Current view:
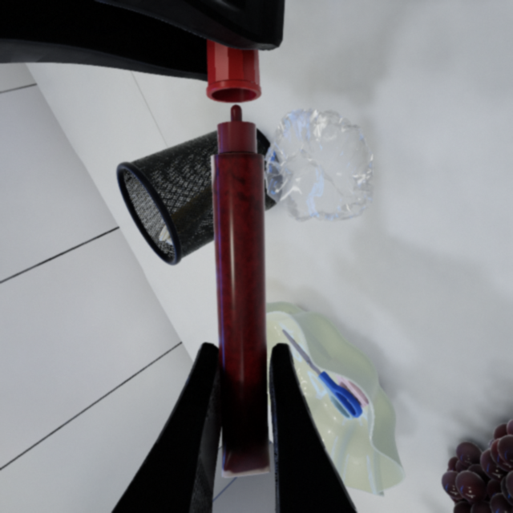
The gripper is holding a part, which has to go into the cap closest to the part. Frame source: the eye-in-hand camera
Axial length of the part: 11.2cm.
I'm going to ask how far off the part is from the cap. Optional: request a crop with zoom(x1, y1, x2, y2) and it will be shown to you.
zoom(140, 40, 320, 220)
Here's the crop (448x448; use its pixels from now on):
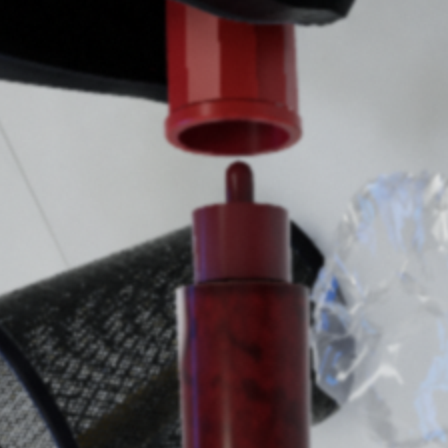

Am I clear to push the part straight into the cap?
Yes. It's lined up and straight, so push it straight in.
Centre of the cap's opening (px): (234, 138)
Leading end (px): (239, 161)
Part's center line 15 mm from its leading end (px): (243, 307)
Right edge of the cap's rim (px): (290, 137)
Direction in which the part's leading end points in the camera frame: [-0.02, -0.99, -0.17]
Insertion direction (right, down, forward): [-0.03, -0.98, -0.18]
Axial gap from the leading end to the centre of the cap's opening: 2 mm
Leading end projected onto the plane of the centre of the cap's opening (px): (238, 138)
